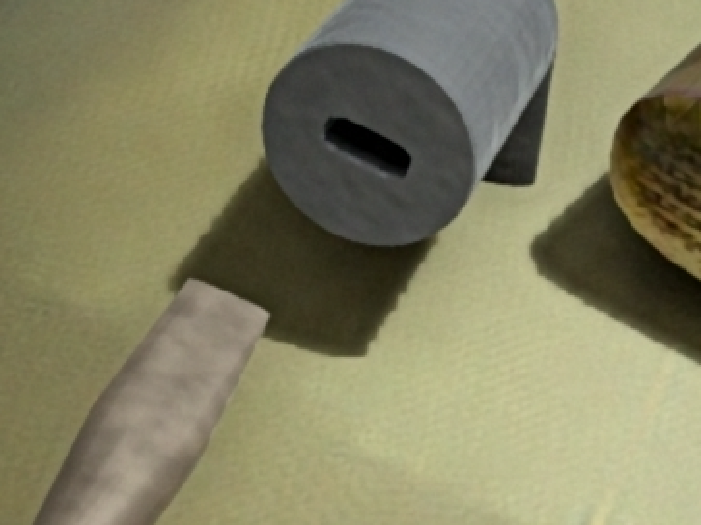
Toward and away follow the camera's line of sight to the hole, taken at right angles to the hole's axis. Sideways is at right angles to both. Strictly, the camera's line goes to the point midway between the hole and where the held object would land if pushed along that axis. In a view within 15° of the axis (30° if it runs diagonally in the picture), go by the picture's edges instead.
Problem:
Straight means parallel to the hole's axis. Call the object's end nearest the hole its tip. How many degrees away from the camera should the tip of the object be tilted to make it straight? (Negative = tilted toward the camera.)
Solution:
-3°

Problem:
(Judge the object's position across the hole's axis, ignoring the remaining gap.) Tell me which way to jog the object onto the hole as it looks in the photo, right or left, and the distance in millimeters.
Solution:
Right, 2 millimeters

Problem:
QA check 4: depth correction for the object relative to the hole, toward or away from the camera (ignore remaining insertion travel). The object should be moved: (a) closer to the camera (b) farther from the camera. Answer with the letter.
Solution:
b

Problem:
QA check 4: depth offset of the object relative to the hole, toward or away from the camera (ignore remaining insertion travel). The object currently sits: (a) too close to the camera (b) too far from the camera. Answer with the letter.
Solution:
a

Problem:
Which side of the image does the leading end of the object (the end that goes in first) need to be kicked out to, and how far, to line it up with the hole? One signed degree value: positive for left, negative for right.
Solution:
-4°
